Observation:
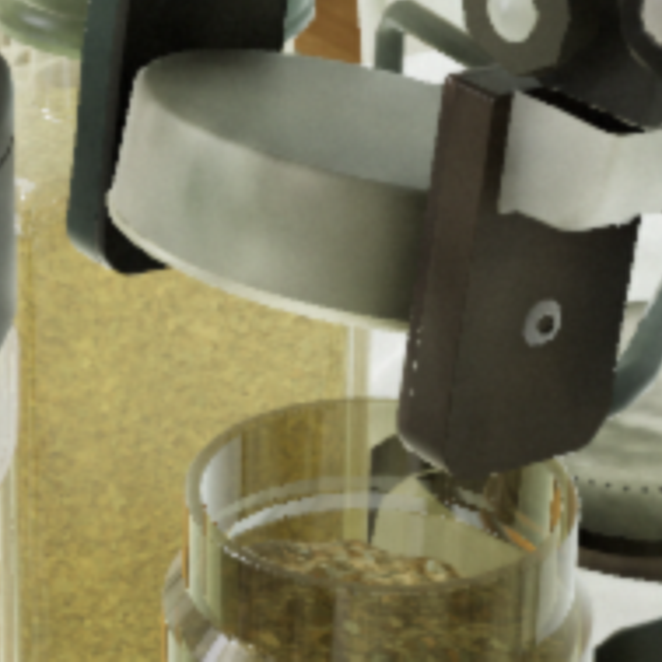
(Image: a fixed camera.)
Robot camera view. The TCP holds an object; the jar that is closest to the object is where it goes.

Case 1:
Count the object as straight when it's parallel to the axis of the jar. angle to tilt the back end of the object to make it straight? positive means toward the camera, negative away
+8°

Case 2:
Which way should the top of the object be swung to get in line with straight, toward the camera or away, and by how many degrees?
Toward the camera, 8°

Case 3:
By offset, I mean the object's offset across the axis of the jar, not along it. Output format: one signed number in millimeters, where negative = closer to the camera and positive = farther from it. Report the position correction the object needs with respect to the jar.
-1

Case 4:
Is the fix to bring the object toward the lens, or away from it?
Toward the lens, 1 mm.

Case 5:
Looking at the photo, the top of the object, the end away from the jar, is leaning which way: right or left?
right

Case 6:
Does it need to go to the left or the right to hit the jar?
right

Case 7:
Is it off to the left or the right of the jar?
left
